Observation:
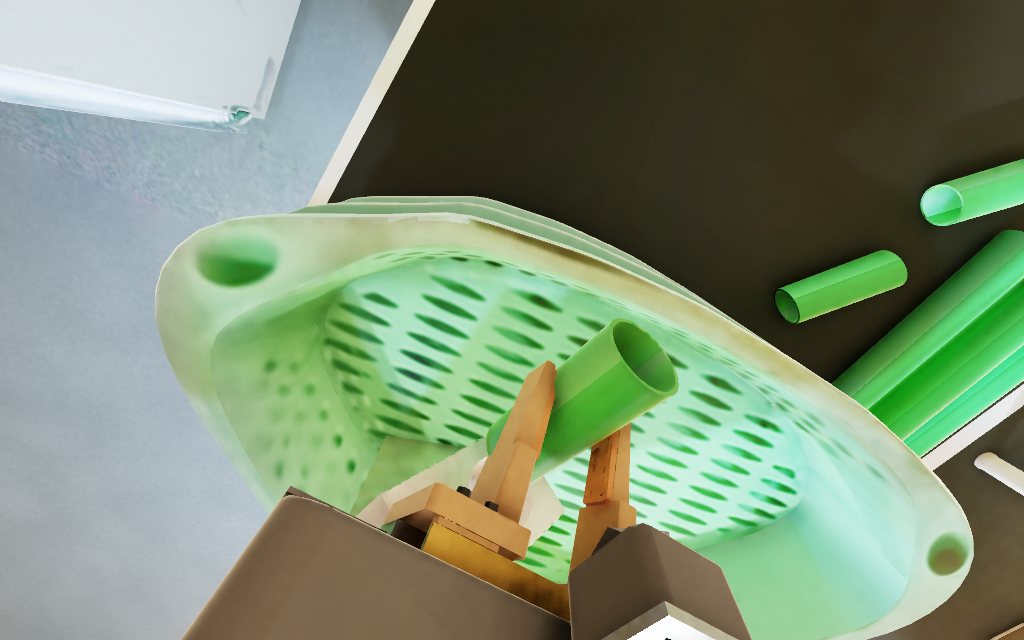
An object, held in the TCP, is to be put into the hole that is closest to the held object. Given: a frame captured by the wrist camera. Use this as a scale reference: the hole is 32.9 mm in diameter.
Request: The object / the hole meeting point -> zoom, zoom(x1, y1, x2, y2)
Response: zoom(380, 310, 660, 590)
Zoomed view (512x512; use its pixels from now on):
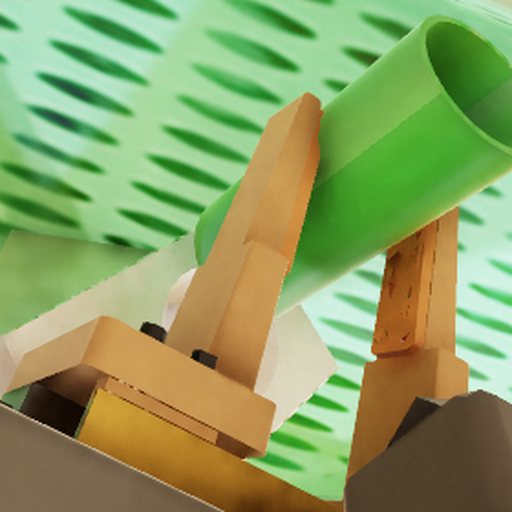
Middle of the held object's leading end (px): (248, 256)
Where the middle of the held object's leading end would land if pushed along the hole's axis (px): (215, 279)
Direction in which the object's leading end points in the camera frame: [-0.55, 0.60, 0.58]
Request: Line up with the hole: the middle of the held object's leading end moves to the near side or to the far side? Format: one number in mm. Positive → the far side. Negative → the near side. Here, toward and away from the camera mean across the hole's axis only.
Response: -6.1
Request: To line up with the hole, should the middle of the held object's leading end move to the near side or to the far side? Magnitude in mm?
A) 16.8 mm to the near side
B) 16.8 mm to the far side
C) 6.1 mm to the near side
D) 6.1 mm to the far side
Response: C
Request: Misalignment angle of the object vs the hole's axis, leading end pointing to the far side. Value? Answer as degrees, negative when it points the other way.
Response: -1
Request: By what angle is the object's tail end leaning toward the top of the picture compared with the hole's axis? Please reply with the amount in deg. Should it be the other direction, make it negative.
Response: +1
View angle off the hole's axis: 37°
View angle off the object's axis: 43°
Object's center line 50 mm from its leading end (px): (387, 153)
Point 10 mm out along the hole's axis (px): (245, 319)
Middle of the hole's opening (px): (222, 333)
